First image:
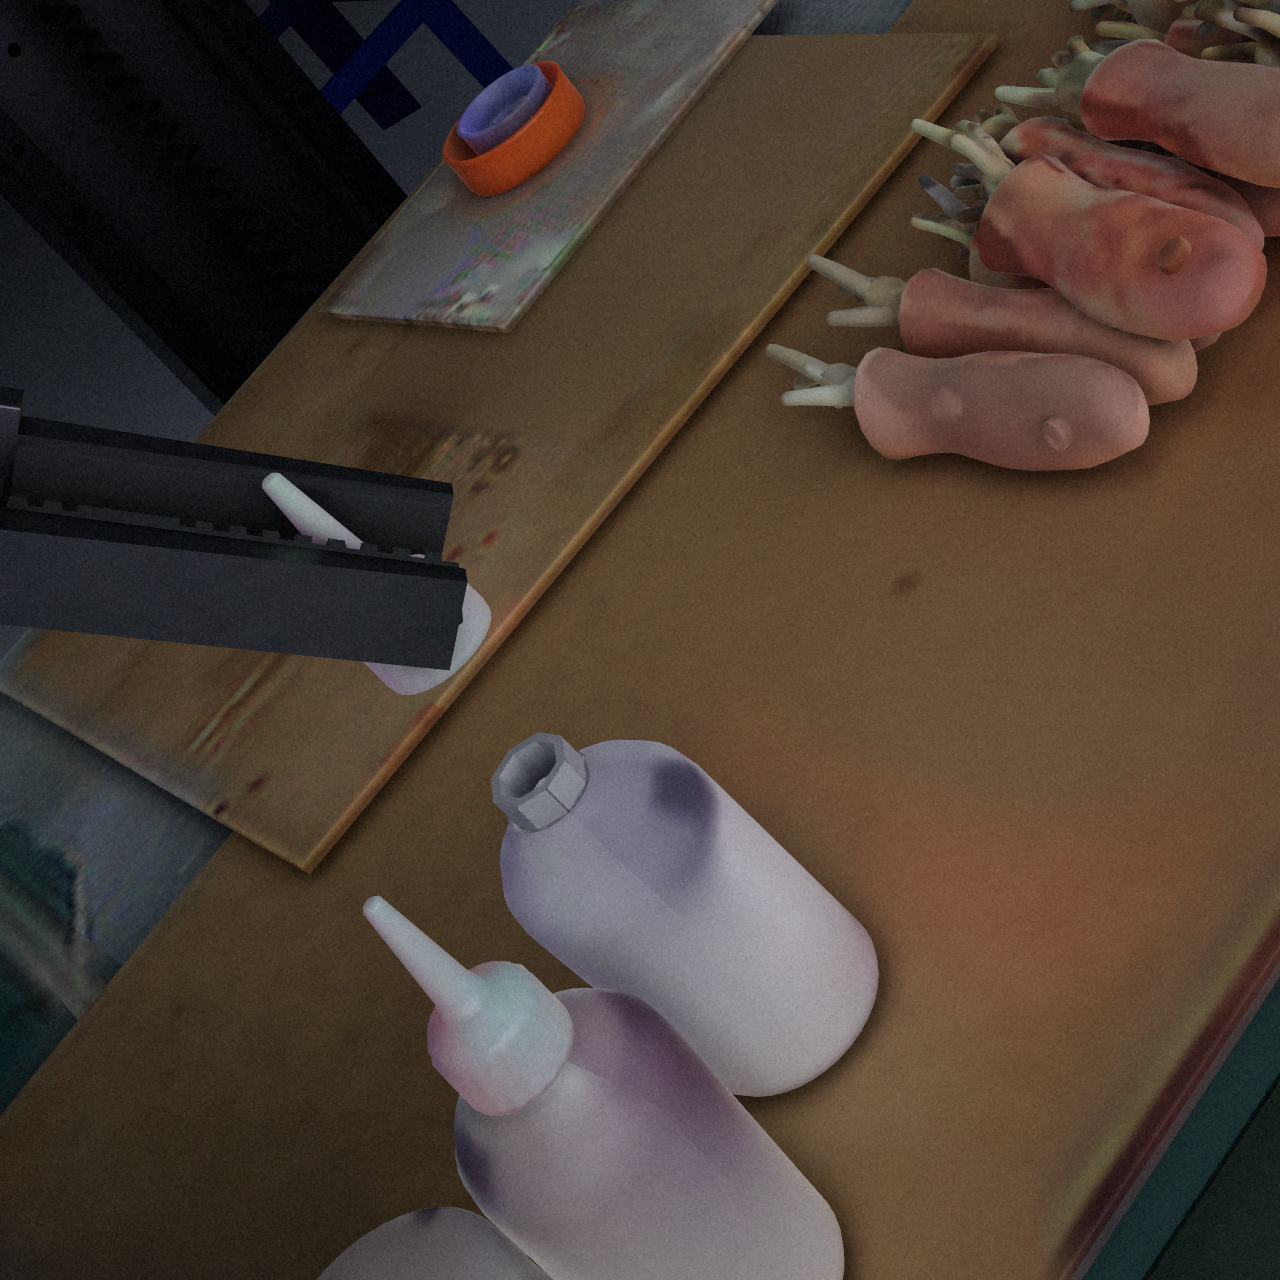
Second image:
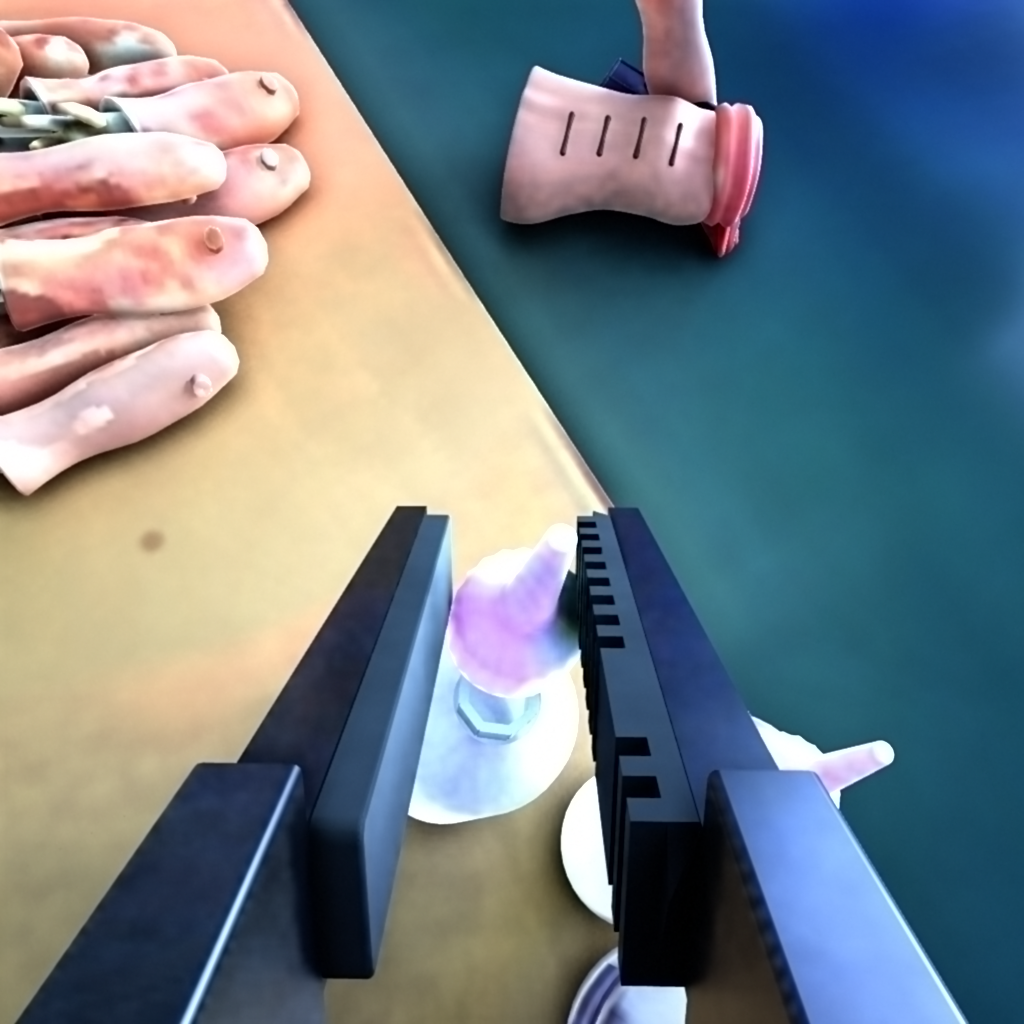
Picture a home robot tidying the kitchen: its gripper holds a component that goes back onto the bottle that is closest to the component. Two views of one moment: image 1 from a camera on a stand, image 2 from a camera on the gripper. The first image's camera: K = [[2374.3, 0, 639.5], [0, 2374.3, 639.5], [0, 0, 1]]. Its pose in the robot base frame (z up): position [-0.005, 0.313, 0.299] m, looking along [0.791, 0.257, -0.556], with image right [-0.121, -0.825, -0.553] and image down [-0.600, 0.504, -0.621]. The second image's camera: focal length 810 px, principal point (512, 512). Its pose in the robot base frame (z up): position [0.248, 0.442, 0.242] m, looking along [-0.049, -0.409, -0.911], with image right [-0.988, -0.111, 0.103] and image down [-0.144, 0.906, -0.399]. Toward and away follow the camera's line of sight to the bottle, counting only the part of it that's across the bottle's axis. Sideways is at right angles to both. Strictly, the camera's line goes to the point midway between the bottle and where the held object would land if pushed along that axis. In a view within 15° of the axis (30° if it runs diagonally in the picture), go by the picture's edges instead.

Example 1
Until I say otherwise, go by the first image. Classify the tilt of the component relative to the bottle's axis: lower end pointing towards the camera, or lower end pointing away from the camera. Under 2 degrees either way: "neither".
neither

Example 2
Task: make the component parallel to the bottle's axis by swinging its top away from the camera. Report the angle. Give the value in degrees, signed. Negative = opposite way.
1

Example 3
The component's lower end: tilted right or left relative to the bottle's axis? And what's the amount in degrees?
Right, 1 degree

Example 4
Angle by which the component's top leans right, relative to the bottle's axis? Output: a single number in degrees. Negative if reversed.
-1

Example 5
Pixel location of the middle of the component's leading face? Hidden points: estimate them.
(443, 649)

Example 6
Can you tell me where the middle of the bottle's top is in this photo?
(527, 768)

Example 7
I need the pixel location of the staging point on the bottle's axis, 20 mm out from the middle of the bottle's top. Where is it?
(438, 678)

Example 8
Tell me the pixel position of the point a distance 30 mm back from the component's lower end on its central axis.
(295, 501)

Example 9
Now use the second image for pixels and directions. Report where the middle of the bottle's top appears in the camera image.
(499, 692)

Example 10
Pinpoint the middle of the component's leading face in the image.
(510, 633)

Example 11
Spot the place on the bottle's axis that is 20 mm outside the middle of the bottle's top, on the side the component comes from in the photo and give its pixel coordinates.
(513, 662)

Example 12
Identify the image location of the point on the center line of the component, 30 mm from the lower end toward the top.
(548, 554)

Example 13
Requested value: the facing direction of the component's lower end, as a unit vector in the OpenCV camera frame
[-0.12, 0.39, 0.91]

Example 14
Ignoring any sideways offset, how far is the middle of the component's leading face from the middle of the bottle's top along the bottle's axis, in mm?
22.8 mm

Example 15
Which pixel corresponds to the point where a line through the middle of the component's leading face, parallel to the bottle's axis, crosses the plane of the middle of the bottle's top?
(495, 672)

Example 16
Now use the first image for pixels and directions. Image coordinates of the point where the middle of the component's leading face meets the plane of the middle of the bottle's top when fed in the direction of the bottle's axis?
(544, 753)
